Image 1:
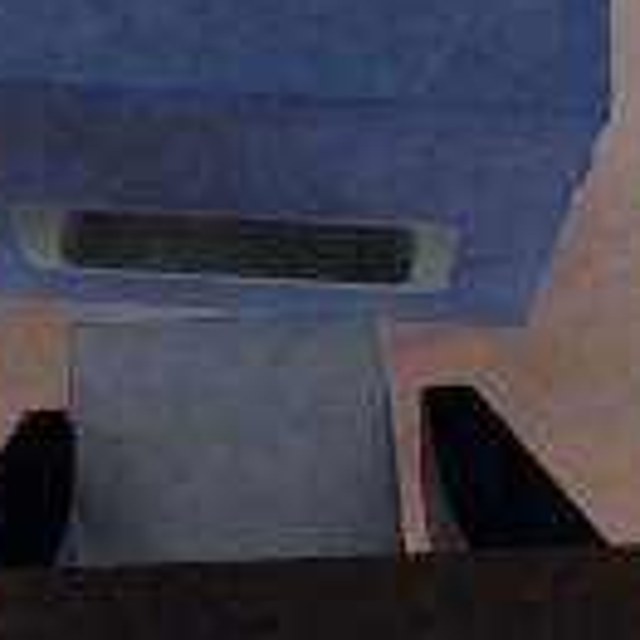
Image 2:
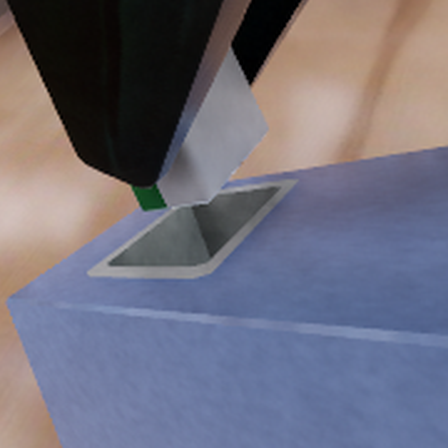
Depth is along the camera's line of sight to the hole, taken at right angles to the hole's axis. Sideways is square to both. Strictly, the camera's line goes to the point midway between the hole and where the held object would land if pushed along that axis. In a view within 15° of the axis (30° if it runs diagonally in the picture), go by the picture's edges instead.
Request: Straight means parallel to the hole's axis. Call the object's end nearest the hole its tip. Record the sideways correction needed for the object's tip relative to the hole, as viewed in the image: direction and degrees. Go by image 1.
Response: Right, 7°
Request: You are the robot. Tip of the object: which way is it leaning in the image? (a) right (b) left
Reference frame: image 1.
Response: b
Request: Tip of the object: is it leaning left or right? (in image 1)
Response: Left.
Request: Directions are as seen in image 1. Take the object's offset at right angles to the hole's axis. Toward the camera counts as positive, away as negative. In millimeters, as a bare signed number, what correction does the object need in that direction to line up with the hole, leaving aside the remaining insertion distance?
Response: -5.1
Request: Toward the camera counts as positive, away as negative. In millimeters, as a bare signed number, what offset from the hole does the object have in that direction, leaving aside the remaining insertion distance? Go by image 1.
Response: 5.1
